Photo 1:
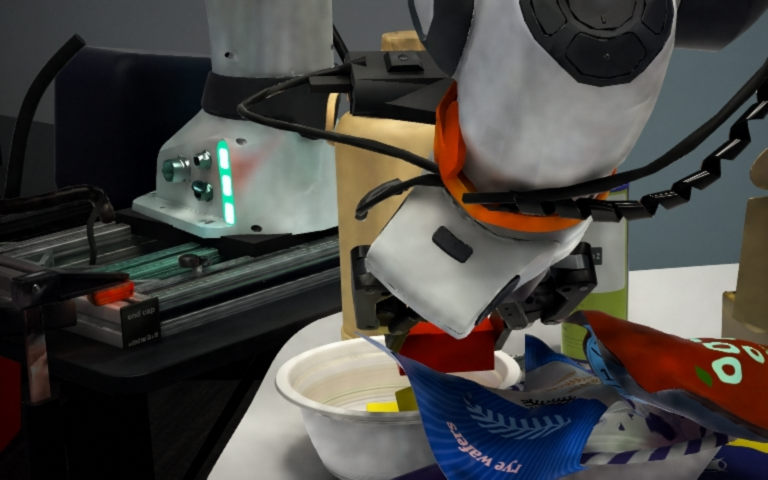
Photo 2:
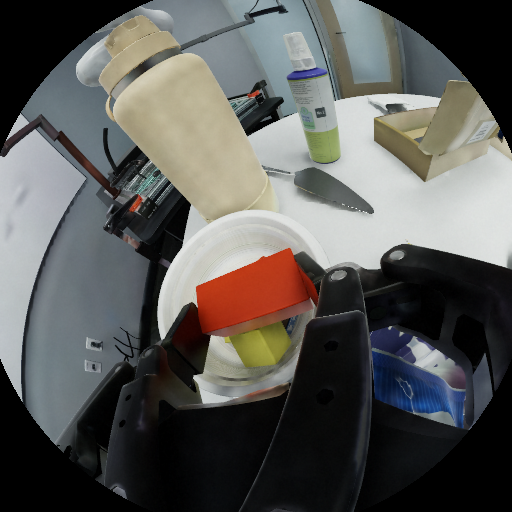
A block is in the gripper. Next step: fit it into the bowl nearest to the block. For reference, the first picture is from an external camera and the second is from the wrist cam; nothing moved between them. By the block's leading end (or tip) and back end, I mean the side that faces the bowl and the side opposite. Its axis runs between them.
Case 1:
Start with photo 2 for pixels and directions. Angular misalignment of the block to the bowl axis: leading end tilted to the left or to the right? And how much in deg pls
0 degrees
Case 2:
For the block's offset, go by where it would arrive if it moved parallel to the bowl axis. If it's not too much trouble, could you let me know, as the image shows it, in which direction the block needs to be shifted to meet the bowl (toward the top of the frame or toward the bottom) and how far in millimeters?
Toward the top of the frame, 14.9 mm
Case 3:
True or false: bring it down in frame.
False
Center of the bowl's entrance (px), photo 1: (397, 372)
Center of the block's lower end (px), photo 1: (444, 365)
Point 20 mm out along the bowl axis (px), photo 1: (396, 342)
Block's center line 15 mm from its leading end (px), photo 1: (444, 342)
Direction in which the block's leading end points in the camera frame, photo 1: [0.03, 0.97, 0.26]
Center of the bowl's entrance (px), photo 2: (226, 291)
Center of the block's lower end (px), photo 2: (261, 303)
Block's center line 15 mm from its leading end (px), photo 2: (252, 297)
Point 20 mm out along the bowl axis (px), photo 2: (211, 282)
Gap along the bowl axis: 10.2 mm
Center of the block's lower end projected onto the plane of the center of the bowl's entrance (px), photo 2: (267, 307)
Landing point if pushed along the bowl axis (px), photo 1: (445, 381)
